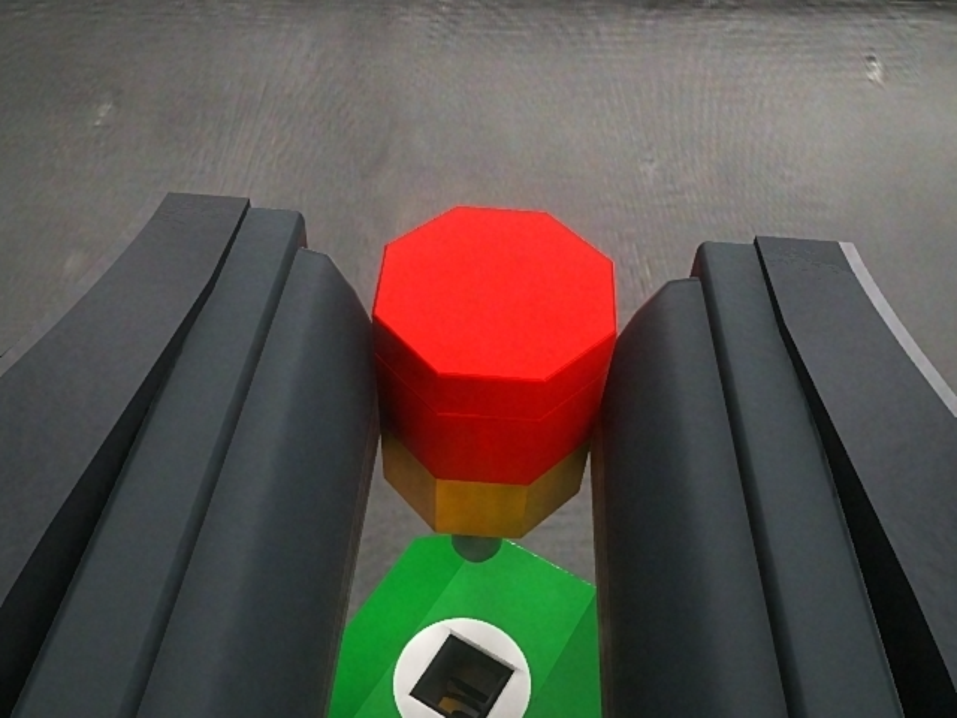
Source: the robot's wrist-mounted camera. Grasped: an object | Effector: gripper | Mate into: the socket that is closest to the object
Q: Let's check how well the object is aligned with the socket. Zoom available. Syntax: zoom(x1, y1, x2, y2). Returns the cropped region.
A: zoom(240, 228, 730, 718)
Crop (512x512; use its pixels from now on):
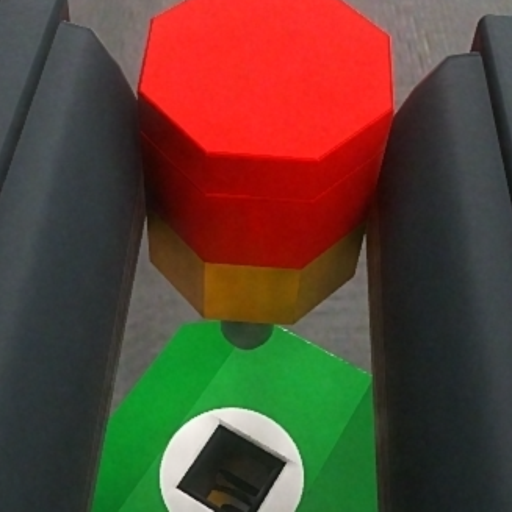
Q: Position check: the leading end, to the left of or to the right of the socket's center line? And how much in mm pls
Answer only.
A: 0.6 mm right
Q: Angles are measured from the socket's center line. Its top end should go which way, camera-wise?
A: Away from the camera.
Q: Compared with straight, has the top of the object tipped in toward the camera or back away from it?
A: It has tipped 5 degrees in toward the camera.
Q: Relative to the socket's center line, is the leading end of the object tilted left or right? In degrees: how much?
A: 1° left
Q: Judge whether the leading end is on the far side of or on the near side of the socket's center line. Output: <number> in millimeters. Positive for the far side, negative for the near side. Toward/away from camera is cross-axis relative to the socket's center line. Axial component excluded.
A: 11.0
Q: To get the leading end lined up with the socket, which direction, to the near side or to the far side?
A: near side
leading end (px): [246, 334]
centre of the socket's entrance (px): [232, 473]
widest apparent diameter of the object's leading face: 49 px
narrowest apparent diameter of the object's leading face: 44 px
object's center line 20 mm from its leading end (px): [256, 212]
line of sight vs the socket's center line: 25°
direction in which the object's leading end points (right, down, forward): [-0.04, 0.64, 0.77]
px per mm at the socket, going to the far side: 10.7
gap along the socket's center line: 5.8 mm
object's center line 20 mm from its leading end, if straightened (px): [254, 195]
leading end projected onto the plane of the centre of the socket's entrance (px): [244, 366]
